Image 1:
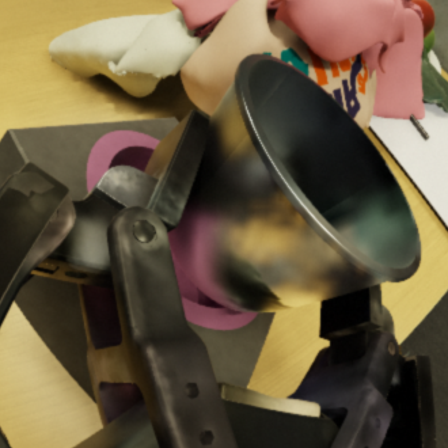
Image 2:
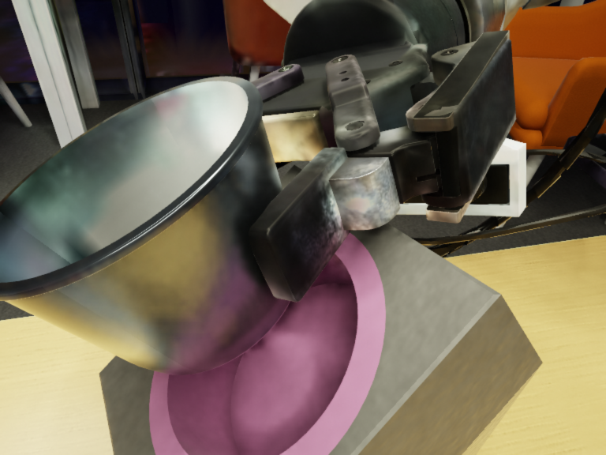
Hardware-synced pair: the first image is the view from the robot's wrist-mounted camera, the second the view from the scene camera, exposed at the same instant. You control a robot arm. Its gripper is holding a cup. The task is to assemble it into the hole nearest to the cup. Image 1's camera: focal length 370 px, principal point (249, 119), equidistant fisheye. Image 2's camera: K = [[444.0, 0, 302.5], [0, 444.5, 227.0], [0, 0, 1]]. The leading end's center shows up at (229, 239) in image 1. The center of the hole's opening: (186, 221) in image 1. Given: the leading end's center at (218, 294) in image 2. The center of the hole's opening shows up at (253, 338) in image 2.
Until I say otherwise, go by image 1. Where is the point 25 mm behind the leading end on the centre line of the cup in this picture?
(278, 204)
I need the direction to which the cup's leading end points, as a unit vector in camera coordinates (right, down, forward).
[-0.66, 0.62, 0.42]
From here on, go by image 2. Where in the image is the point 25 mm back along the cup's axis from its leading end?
(174, 240)
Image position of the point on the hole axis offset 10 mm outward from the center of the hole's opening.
(232, 325)
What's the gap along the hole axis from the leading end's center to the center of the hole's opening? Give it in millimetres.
10.4 mm
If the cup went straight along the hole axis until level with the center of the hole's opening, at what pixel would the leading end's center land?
(239, 308)
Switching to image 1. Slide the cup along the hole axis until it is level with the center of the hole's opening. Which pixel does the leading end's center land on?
(209, 253)
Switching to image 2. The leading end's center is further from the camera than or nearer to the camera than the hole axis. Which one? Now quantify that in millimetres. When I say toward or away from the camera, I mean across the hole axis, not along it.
13.8 mm further
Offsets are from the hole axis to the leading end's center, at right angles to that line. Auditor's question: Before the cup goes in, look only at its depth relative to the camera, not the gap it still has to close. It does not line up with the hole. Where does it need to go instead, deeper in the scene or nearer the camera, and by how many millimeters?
Nearer the camera, 13.8 mm
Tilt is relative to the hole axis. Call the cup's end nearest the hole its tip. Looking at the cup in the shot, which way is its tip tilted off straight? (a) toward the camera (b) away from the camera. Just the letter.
b
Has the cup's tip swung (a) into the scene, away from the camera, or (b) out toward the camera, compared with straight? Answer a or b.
a
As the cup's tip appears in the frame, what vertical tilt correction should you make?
Tip tilted up
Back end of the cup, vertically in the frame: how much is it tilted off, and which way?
13°, up
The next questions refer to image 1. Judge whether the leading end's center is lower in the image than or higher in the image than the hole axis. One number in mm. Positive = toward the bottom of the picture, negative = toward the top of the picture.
14.8
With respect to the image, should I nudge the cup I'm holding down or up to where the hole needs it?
up
